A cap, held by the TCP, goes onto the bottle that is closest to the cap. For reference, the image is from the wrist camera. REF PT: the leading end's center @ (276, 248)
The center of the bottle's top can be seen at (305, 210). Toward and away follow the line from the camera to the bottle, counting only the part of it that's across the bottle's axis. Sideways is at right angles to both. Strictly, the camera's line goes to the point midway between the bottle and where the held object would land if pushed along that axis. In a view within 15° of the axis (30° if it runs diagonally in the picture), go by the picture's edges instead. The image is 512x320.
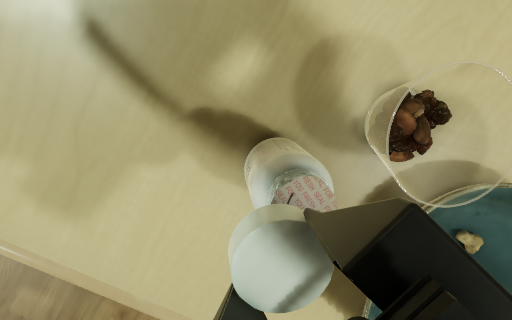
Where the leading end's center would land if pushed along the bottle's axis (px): (268, 227)
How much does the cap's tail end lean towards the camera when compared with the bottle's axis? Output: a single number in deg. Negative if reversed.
-1
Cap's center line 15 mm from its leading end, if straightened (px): (282, 265)
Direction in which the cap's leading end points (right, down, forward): [-0.12, -0.24, 0.96]
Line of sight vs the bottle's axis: 27 degrees
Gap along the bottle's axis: 22.7 mm
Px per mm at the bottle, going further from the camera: 1.7
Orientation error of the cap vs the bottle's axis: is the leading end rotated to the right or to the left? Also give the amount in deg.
0 degrees
